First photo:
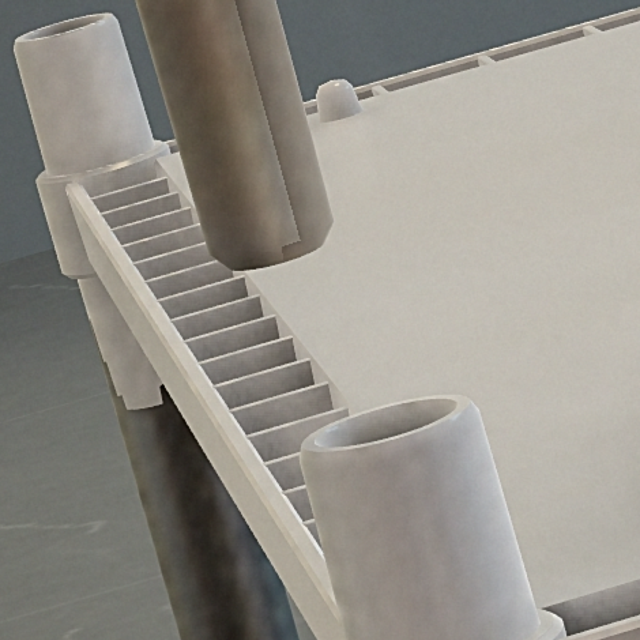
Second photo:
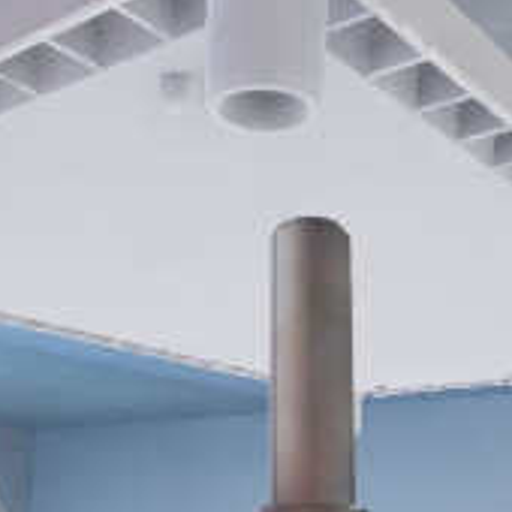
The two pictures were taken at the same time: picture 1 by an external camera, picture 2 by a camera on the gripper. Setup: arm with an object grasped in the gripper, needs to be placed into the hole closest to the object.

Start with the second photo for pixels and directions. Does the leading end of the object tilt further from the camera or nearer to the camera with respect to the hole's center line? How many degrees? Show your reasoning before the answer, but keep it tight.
If it were straight, the object would be seen about 71° from end-on
It's seen about 73° from end-on
Its rear end leans 73 - 71 = 2° further from the camera, so its leading end points nearer to the camera
So: 2° nearer
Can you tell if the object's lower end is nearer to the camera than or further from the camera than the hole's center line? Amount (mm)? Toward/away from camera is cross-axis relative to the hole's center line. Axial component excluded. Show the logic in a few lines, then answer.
The second photo: leading end at (310, 225), hole at (264, 111)
The first photo: leading end at (276, 258), hole at (385, 422)
Let g be the gap along the axis, d the offset away from the second photo's camera, and s the offset to the right in the second photo
s ≈ 8.1 mm
In the second photo it looks 17.8 mm out along the axis: 0.91 g + 0.42 d - 0.01 s = 17.8
In the first photo it looks -6.7 mm across the axis (right is positive): 0.55 d - 0.84 s = -6.7
Solving: g = 19.6 mm, d = 0.2 mm
So: 0.2 mm further
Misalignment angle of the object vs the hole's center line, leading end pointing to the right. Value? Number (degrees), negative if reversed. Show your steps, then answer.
Leading end at (310, 225)
30 mm back along its center line: (305, 401)
If it were straight, that would be at (306, 400)
The difference has a component of 0.8 px to the left
At about 5.98 px/mm, that's 0.8 / 5.98 = 0.1 mm
Its rear end leans asin(0.1 / 30) = 0° that way
So: 0
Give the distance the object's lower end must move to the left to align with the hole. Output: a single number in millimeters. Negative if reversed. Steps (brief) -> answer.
Leading end at (310, 225), hole at (264, 111)
Gap along the axis ≈ 19.6 mm
Pushed straight in, it lands at (312, 113)
Its miss has a component of 47.5 px to the right
Scale that way ≈ 5.84 px/mm
Offset = 47.5 / 5.84 = 8.1 mm
So: 8.1
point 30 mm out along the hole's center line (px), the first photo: (312, 156)
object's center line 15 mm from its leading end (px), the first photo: (241, 123)
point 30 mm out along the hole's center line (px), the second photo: (260, 283)
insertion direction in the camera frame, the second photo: [0.02, -1.00, 0.09]
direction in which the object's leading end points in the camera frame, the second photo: [0.02, -1.00, 0.06]
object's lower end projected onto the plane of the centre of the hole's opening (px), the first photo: (323, 430)
